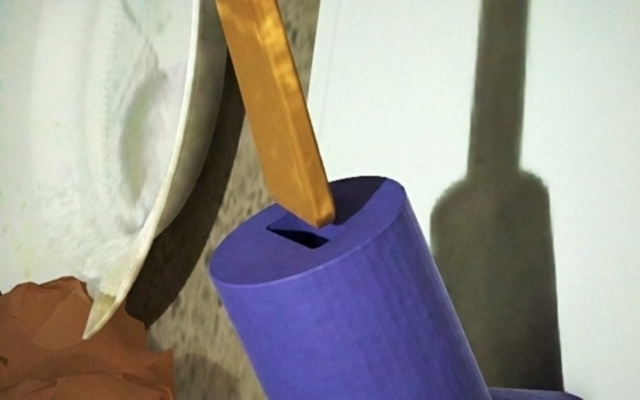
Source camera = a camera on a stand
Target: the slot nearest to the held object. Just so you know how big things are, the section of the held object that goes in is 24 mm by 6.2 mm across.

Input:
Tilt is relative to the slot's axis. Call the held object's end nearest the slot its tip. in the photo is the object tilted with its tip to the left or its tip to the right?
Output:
left

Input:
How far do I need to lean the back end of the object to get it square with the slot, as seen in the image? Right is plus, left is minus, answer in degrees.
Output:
-7°

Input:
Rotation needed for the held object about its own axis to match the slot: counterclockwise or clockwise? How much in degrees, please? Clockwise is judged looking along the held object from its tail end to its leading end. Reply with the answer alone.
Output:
0°

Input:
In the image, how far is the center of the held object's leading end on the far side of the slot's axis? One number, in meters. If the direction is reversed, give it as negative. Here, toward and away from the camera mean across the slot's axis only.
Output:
-0.0014

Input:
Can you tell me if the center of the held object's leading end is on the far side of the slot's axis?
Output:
no

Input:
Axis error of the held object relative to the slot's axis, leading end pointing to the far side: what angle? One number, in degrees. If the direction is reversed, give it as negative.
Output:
9

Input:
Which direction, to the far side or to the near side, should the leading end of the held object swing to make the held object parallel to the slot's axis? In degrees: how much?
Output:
near side, 9°

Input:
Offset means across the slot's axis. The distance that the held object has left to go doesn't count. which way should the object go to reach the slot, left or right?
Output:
left
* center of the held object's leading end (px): (304, 211)
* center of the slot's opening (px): (305, 228)
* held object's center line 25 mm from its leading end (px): (278, 119)
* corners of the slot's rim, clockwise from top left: (263, 228), (297, 208), (349, 228), (314, 250)
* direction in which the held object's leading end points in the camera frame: [0.23, 0.84, 0.49]
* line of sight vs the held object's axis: 60°
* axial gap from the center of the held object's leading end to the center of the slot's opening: 0.0045 m
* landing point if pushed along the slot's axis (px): (311, 227)
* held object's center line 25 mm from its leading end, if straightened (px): (263, 118)
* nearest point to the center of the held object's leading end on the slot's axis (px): (298, 212)
